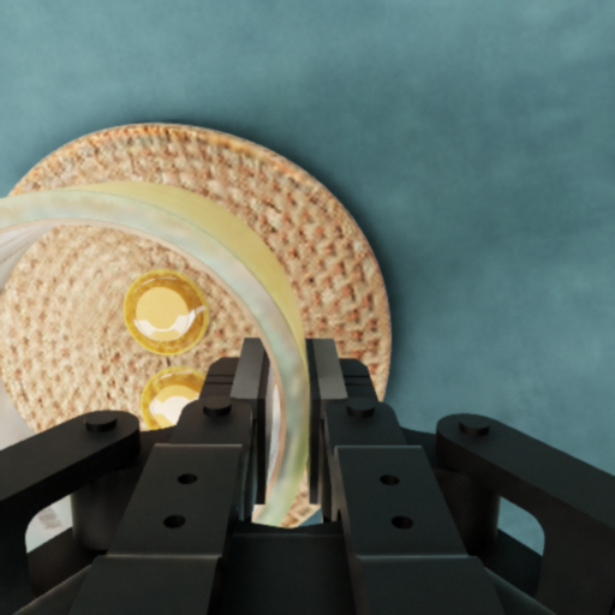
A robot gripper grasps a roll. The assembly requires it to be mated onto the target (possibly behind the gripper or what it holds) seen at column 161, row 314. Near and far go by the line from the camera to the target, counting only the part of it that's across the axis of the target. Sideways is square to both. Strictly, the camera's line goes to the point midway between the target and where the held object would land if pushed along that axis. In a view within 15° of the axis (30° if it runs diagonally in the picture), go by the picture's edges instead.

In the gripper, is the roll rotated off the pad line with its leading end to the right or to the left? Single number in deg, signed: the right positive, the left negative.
-1

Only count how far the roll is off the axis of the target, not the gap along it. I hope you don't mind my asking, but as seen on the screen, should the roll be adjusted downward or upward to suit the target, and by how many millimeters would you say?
Upward, 5.3 mm

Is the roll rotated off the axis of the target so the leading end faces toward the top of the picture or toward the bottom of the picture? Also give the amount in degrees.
Up, 7°

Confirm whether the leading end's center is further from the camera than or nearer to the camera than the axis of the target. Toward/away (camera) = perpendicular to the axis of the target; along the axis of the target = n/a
Nearer

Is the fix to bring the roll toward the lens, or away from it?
Away from the lens, 9.3 mm.

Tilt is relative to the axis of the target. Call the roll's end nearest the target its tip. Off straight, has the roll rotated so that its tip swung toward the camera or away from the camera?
Away from the camera

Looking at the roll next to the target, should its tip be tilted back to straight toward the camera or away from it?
Its tip should be tilted back toward the camera.
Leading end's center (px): (139, 348)
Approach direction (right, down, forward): [0.15, -0.19, 0.97]
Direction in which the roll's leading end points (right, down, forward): [-0.04, -0.22, 0.98]
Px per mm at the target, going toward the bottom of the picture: 3.0
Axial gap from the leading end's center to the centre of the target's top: 44.6 mm
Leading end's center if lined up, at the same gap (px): (102, 347)
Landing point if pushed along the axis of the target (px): (192, 315)
